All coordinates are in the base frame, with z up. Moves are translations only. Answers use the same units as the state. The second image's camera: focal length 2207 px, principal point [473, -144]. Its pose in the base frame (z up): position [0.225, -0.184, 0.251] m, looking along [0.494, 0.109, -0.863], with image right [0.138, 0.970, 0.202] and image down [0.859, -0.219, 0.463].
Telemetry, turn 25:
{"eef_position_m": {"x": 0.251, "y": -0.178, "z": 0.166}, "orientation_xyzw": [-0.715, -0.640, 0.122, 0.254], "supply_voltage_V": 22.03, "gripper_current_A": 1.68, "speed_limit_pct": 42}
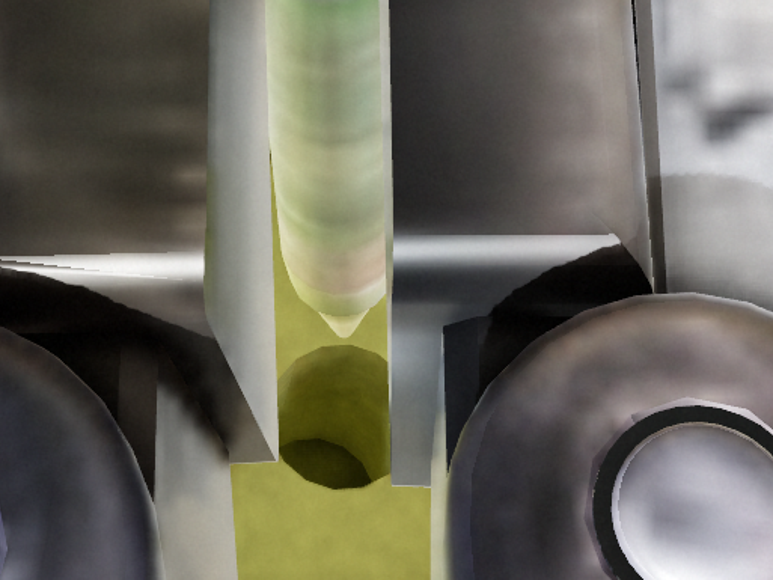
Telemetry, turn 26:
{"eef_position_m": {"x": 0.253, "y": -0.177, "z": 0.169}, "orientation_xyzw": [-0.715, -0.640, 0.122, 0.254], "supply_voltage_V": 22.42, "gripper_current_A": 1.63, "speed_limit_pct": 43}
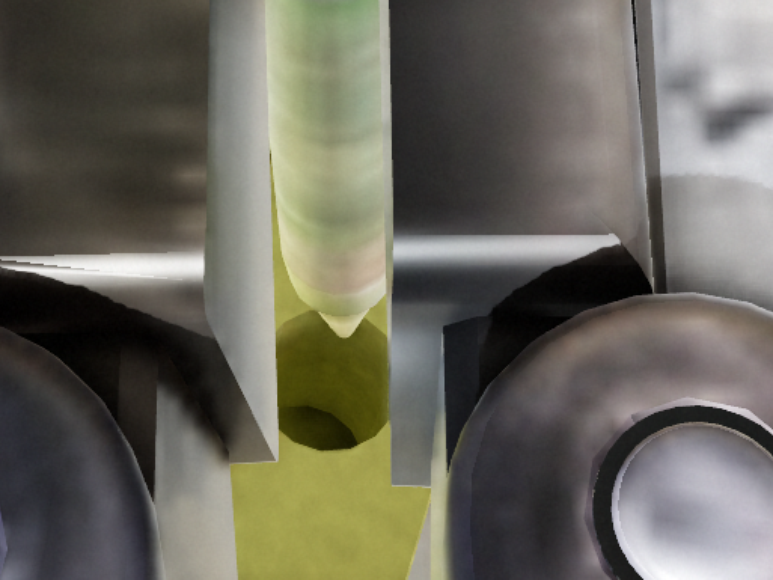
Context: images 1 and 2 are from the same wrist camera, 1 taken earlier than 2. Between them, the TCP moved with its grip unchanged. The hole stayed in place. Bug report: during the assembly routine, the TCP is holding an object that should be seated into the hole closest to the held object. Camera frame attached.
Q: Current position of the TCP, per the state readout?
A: {"x": 0.253, "y": -0.177, "z": 0.169}

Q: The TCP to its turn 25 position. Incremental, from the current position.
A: {"x": -0.002, "y": -0.001, "z": -0.003}

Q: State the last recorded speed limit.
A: 43%
